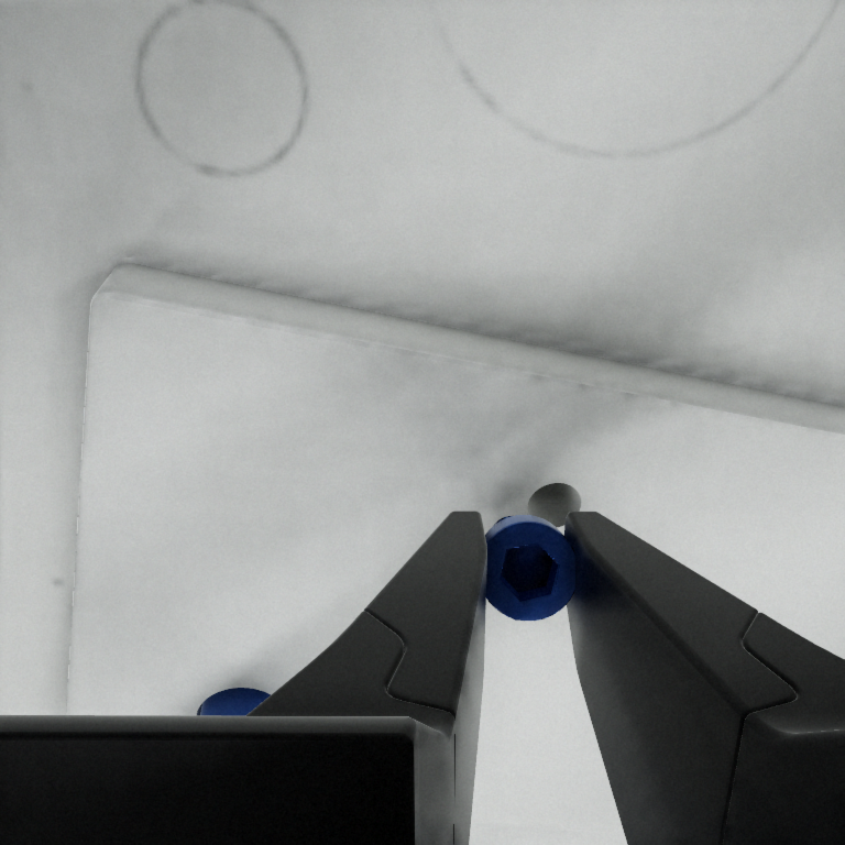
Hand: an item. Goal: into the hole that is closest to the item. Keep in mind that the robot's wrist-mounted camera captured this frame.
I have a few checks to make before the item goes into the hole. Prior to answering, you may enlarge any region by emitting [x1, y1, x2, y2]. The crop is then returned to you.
[320, 390, 650, 720]
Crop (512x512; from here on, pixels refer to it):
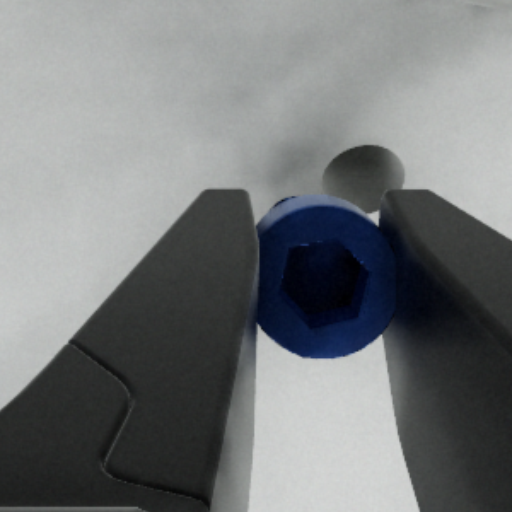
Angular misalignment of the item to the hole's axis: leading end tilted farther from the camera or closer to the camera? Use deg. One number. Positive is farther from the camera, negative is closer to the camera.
+30
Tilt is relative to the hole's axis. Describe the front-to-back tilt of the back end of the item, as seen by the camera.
Leaning toward the camera
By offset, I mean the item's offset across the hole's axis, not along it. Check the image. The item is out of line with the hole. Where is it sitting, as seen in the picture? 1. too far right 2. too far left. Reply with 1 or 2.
2
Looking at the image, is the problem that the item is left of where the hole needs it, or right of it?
It's left of it.
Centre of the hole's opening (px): [363, 181]
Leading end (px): [299, 233]
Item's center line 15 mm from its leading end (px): [310, 256]
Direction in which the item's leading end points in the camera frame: [0.04, 0.01, 1.00]
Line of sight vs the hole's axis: 38°
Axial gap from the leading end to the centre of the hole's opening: 5 mm
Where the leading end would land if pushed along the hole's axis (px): [289, 202]
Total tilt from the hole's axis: 31°
